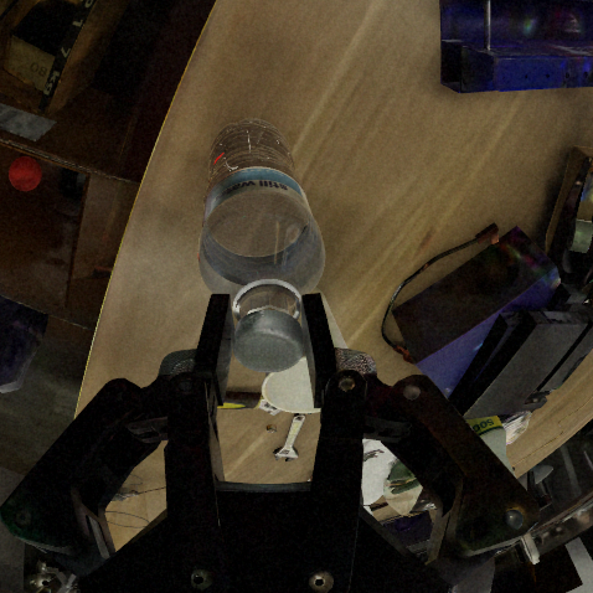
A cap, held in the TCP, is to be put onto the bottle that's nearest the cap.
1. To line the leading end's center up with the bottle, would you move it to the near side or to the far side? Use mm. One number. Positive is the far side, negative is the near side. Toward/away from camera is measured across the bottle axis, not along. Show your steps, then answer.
Leading end at (268, 332), bottle at (267, 324)
Gap along the axis ≈ 8.0 mm
Pushed straight on, it lands at (267, 318)
Its miss has a component of 5.8 px to the near side
Scale that way ≈ 1.73 px/mm
Offset = 5.8 / 1.73 = 3.4 mm
Answer: 3.4
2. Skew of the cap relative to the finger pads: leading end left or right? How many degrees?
Left, 1°
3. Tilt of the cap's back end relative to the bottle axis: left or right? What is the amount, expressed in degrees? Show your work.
Leading end at (268, 332)
10 mm back along its center line: (268, 353)
If it were straight, that would be at (270, 352)
The difference has a component of 1.8 px left
At about 2.75 px/mm, that's 1.8 / 2.75 = 0.7 mm
Its back end leans asin(0.7 / 10) = 4° that way, so its leading end points right
Answer: Left, 4°
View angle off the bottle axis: 46°
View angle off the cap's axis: 50°
